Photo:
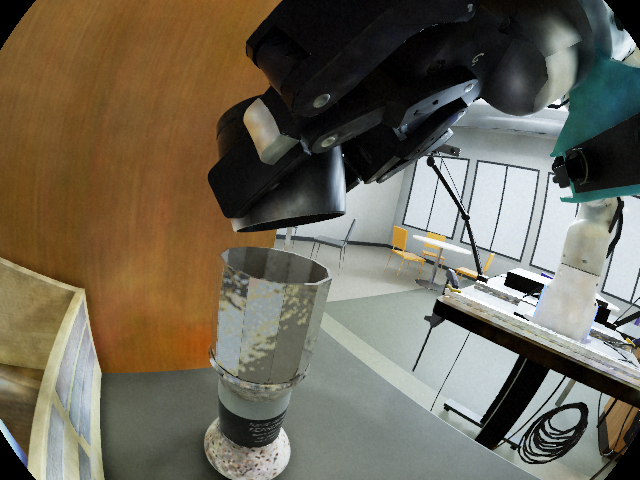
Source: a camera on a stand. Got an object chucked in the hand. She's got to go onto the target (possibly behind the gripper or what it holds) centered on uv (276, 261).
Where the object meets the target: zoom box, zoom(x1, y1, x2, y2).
zoom(190, 140, 420, 370)
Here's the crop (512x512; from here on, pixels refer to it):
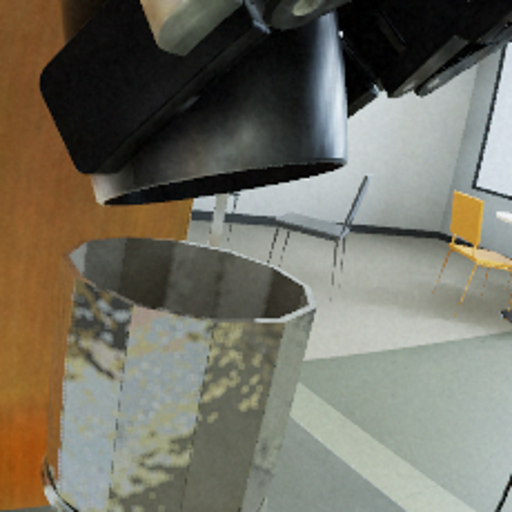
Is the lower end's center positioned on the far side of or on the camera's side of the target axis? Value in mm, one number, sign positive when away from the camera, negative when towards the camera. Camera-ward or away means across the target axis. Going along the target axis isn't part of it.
+7.6
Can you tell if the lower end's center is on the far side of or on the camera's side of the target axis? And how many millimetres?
7.6 mm to the far side
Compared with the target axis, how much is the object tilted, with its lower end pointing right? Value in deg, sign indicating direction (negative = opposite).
+21
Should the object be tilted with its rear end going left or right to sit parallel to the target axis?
right
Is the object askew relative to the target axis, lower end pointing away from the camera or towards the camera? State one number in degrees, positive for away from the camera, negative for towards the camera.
-13
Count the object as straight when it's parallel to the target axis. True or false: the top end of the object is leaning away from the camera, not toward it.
True
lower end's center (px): [224, 186]
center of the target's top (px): [191, 271]
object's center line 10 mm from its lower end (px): [216, 138]
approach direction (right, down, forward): [-0.21, 0.96, 0.17]
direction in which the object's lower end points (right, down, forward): [0.17, 0.99, 0.00]
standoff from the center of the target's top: 16.4 mm
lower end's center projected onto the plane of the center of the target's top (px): [208, 264]
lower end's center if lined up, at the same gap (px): [207, 189]
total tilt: 24 degrees
